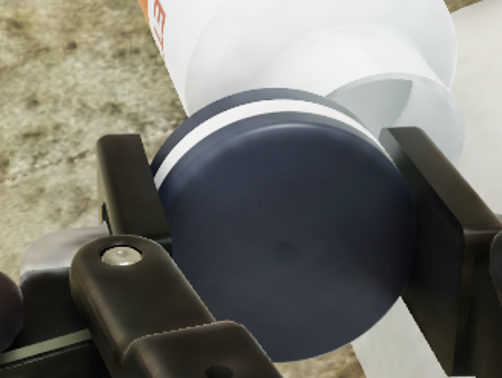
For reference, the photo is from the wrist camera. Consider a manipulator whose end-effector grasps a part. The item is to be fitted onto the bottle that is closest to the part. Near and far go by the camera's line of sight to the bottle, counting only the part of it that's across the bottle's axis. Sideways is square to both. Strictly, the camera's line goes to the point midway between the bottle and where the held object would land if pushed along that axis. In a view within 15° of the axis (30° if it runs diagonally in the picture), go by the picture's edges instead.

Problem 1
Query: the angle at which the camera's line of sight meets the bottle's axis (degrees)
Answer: 44
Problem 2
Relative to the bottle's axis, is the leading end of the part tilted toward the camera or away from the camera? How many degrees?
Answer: 14° away
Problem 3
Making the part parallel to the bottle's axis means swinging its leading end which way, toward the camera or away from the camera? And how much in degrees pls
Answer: 14° toward
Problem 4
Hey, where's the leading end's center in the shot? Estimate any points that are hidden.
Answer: x=265, y=203
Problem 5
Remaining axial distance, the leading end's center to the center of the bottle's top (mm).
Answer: 5 mm
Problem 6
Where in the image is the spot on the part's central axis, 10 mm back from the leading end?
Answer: x=279, y=235
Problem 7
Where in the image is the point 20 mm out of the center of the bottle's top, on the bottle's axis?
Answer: x=426, y=236
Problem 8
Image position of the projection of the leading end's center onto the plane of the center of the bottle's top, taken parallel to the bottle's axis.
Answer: x=255, y=181
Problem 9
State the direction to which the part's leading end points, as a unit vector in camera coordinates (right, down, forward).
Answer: [-0.03, -0.31, 0.95]
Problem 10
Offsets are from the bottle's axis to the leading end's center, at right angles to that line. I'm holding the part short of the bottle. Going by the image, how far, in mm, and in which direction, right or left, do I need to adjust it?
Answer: 19 mm, right
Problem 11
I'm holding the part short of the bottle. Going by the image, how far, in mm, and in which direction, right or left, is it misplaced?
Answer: 19 mm, left
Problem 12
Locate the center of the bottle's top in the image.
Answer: x=372, y=154
